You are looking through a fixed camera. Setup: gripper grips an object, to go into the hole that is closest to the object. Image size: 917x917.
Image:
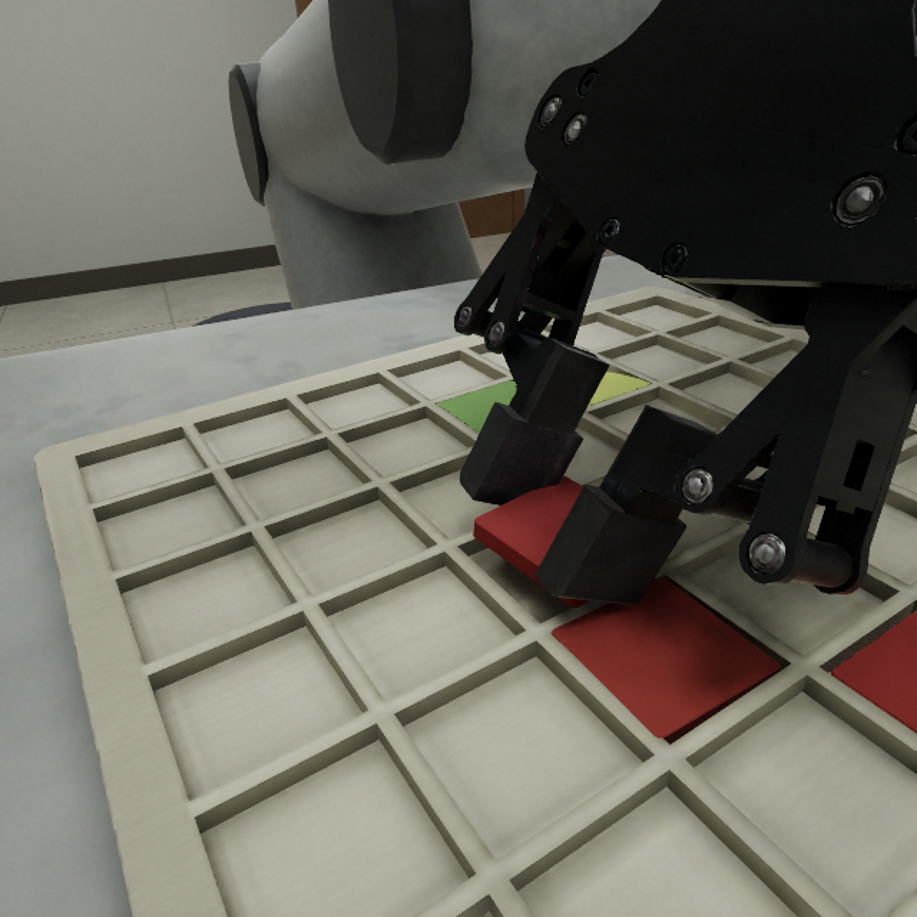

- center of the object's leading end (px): x=567, y=542
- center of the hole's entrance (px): x=552, y=556
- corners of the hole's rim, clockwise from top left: x=456, y=546, x=562, y=501, x=654, y=566, x=540, y=624
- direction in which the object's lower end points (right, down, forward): [-0.05, 0.86, 0.51]
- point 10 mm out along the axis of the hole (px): x=553, y=512
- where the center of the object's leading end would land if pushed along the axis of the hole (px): x=566, y=557
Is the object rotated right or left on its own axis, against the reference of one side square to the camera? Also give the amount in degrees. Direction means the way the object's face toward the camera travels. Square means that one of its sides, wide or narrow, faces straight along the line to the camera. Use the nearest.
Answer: left, 35.6°
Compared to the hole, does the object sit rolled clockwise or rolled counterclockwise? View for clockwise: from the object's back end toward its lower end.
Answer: counterclockwise
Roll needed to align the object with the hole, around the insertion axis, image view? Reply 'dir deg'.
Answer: cw 9.2
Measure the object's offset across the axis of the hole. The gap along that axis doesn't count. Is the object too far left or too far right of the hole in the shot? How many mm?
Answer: Right, 3 mm
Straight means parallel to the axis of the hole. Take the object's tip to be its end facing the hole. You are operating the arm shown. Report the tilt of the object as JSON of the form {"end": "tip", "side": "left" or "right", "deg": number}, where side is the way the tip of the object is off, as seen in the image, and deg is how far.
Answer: {"end": "tip", "side": "left", "deg": 5.5}
